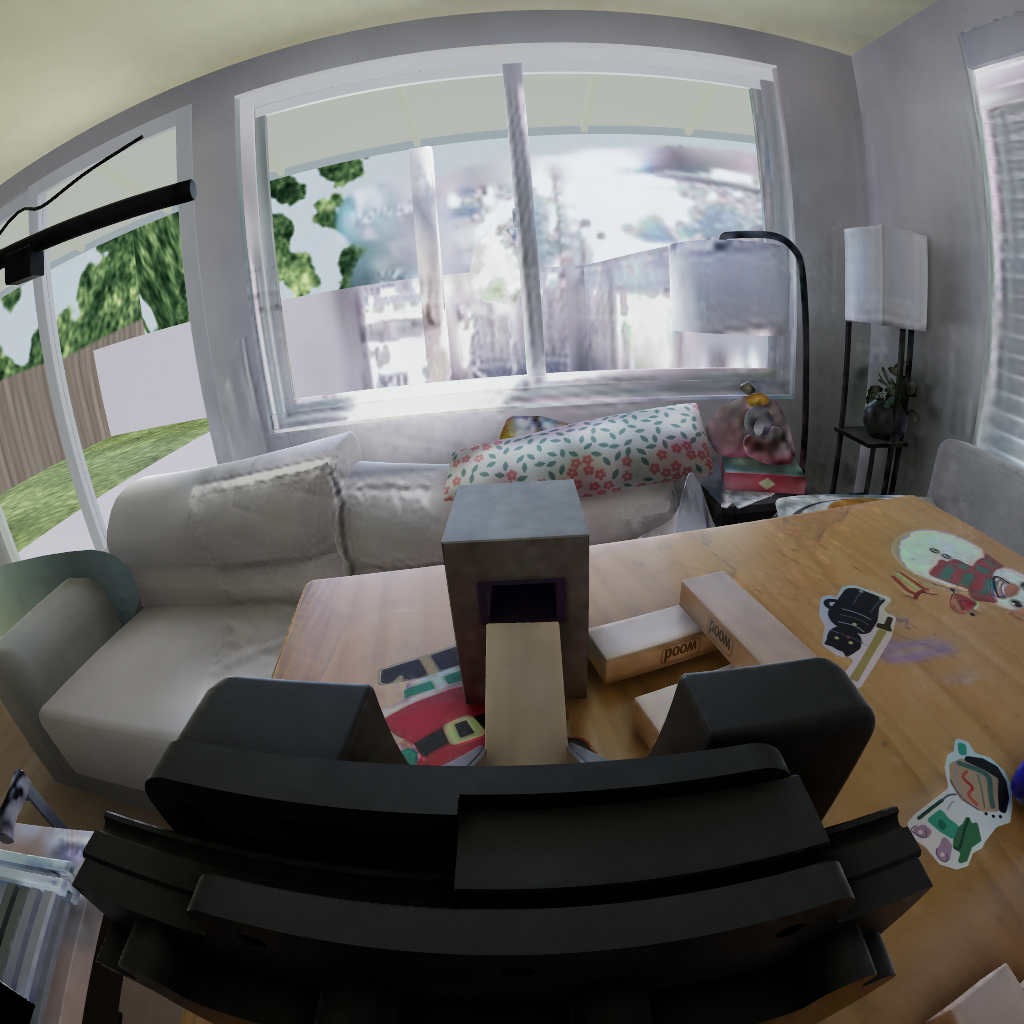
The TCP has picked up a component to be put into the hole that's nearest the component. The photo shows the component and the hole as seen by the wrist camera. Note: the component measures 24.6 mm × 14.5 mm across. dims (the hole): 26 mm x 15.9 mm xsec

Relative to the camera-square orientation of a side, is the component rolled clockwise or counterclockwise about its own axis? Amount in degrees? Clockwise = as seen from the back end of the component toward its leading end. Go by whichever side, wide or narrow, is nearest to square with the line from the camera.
1° clockwise
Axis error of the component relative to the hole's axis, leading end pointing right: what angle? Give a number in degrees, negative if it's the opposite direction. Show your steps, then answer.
Leading end at (522, 632)
30 mm back along its center line: (525, 712)
If it were straight, that would be at (523, 690)
The difference has a component of 1.8 px right
At about 3.23 px/mm, that's 1.8 / 3.23 = 0.6 mm
Its back end leans asin(0.6 / 30) = 1° that way, so its leading end points left
Answer: -1
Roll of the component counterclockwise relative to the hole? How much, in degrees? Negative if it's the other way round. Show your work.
Across its leading end, its midline runs from (487, 633) to (557, 631)
Matched to the hole, that would run from (487, 633) to (558, 630)
So it's rolled about 2° clockwise
Answer: -2
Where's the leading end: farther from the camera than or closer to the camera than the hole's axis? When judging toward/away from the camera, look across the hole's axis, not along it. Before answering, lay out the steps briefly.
Leading end at (522, 632), hole at (522, 602)
Gap along the axis ≈ 15.6 mm
Pushed straight in, it lands at (522, 607)
Its miss has a component of 5.2 px farther from the camera
Scale that way ≈ 2.23 px/mm
Offset = 5.2 / 2.23 = 2.3 mm
Answer: Farther
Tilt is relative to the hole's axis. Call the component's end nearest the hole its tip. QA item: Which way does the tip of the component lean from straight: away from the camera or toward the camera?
The tip leans 24° toward the camera.
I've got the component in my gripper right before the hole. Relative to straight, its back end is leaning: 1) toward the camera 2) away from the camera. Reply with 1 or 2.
2
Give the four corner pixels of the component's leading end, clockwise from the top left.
(486, 622), (559, 620), (556, 641), (488, 642)
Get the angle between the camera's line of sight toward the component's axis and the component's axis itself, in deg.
60
